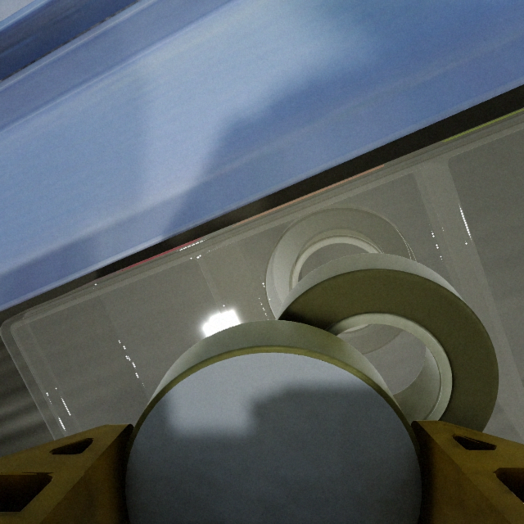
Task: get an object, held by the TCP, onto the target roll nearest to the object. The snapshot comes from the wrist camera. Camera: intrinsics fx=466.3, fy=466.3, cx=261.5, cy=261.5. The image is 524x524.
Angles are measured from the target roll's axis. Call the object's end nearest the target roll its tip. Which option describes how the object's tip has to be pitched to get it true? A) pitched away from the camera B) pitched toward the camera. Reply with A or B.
B
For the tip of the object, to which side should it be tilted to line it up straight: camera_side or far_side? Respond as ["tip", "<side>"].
["tip", "camera_side"]
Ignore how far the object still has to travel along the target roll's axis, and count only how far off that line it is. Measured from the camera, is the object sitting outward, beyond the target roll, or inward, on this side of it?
Outward
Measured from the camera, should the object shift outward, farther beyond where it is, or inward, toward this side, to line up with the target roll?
Inward
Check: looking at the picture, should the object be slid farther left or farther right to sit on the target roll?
Farther right
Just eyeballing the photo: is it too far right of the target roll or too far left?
It's too far left.
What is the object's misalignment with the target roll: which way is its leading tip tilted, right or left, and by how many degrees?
Left, 7.8 degrees
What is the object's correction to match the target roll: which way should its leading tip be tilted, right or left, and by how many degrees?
Right, 7.8 degrees
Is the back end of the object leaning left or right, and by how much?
Right, 7.8°
